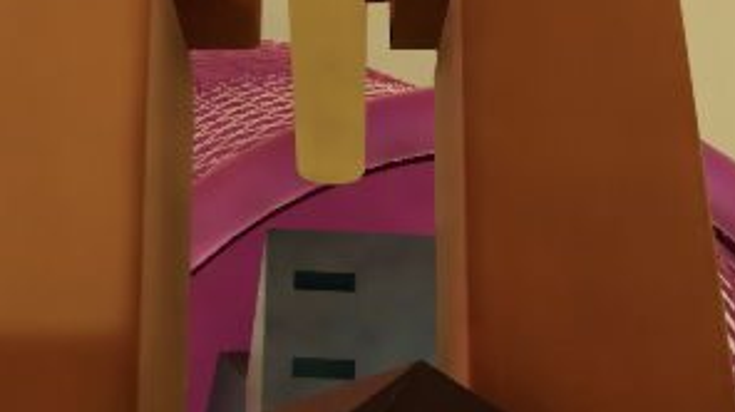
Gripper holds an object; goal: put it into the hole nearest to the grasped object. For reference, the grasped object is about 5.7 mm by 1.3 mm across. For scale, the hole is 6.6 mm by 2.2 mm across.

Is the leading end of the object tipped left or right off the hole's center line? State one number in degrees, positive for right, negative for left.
5
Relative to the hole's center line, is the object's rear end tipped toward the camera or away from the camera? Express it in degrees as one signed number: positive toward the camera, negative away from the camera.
4
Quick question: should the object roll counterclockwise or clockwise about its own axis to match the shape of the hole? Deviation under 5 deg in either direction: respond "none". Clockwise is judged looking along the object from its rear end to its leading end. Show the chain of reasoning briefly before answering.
Across its leading end, its midline runs from x=302, y=176 to x=360, y=177
Matched to the hole, that would run from x=302, y=177 to x=360, y=177
So it's rolled about 1° clockwise
Final answer: none
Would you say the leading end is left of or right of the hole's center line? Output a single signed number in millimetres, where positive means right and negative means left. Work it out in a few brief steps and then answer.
Leading end at x=331, y=177, hole at x=323, y=368
Gap along the axis ≈ 42.4 mm
Pushed straight in, it lands at x=297, y=364
Its miss has a component of 26.8 px left
Scale that way ≈ 9.67 px/mm
Offset = 26.8 / 9.67 = 2.8 mm
Final answer: -2.8
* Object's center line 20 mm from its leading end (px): x=329, y=73
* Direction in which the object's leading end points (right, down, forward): [0.00, 0.52, 0.86]
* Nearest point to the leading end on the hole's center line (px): x=363, y=182
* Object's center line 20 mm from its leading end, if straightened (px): x=352, y=60
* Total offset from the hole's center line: 2.8 mm
